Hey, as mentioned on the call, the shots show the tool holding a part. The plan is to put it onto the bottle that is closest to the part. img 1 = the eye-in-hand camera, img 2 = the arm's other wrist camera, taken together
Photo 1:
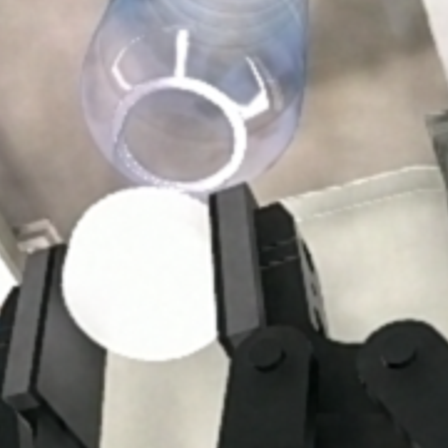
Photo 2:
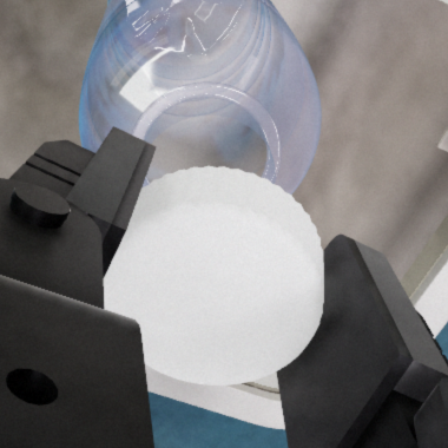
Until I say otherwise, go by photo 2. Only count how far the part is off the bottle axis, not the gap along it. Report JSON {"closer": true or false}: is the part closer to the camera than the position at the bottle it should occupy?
{"closer": true}
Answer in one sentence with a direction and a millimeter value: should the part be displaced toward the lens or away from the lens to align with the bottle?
It should be displaced 1.8 mm away from the lens.
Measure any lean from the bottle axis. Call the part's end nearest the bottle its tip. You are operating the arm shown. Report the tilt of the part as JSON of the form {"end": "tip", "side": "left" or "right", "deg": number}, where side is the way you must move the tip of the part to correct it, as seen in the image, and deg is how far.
{"end": "tip", "side": "left", "deg": 9}
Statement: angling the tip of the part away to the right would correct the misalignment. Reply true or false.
false
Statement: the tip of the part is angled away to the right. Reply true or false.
true
